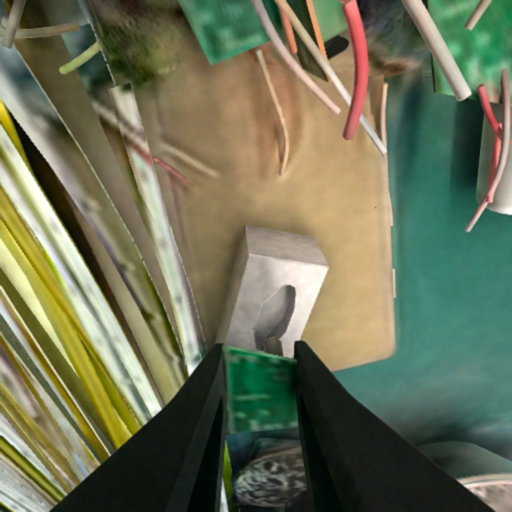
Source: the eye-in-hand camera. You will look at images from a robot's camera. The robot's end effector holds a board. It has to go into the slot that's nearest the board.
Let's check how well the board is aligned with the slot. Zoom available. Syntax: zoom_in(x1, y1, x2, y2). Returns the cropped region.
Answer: zoom_in(160, 220, 350, 410)
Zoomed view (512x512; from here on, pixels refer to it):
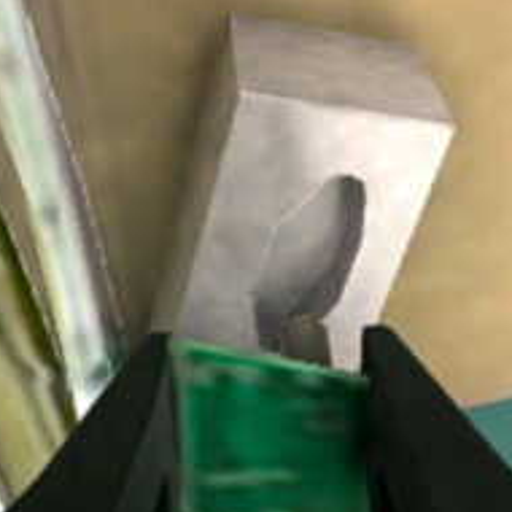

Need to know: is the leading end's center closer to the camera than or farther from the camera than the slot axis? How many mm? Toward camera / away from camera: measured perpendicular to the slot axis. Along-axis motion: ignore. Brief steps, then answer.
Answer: Leading end at (268, 399), slot at (305, 268)
Gap along the axis ≈ 13.8 mm
Pushed straight in, it lands at (258, 318)
Its miss has a component of 42.4 px farther from the camera
Scale that way ≈ 5.63 px/mm
Offset = 42.4 / 5.63 = 7.5 mm
Answer: 7.5 mm farther

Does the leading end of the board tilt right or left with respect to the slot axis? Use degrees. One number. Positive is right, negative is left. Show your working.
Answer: Leading end at (268, 399)
10 mm back along its center line: (276, 467)
If it were straight, that would be at (277, 468)
The difference has a component of 0.7 px left
At about 8.84 px/mm, that's 0.7 / 8.84 = 0.1 mm
Its back end leans asin(0.1 / 10) = 1° that way, so its leading end points right
Answer: 1

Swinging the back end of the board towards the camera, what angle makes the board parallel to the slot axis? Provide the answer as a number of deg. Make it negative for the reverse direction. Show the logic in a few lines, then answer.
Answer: If it were straight, the board would be seen about 49° from end-on
It's seen about 48° from end-on
Its back end leans 49 - 48 = 1° closer to the camera, so its leading end points farther from the camera
Answer: -1

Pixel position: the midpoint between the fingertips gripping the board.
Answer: (269, 371)

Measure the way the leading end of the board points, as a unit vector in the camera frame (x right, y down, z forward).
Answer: [-0.08, -0.50, 0.86]

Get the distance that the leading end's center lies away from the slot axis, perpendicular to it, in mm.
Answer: 10.4
